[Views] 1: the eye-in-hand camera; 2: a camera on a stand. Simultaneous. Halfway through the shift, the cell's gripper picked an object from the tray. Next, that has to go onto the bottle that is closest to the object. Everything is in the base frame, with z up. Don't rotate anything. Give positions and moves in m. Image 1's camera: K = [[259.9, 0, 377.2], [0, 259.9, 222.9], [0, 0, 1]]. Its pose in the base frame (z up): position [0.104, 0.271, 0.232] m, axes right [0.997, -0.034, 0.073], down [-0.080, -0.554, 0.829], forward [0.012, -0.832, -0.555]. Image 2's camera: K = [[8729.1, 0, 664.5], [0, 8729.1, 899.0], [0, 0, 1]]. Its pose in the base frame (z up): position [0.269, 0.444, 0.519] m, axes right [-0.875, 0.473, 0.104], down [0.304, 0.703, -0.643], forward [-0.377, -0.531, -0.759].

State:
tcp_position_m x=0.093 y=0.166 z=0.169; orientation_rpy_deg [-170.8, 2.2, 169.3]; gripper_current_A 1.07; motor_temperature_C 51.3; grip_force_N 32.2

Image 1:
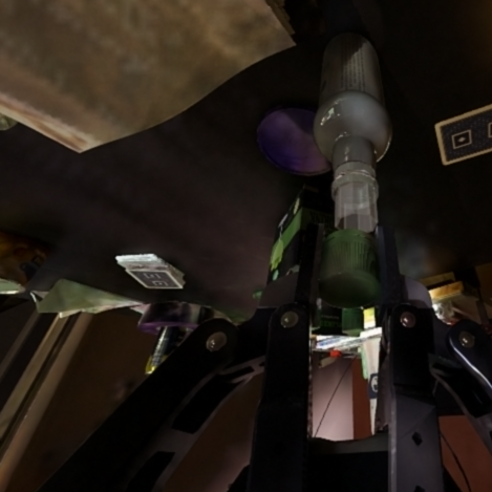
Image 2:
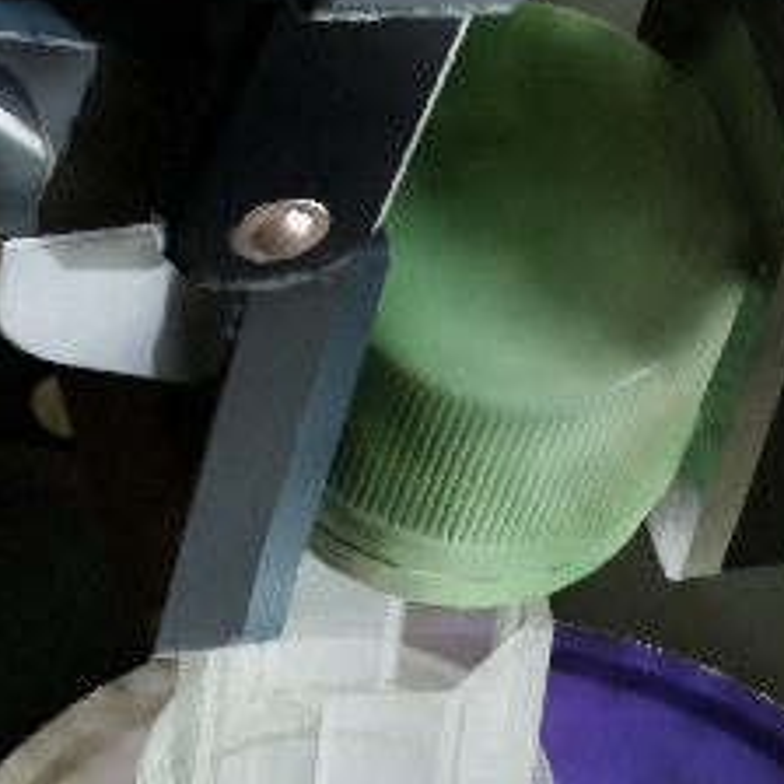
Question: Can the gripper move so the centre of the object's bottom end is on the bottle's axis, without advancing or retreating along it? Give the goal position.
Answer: x=0.096 y=0.166 z=0.169
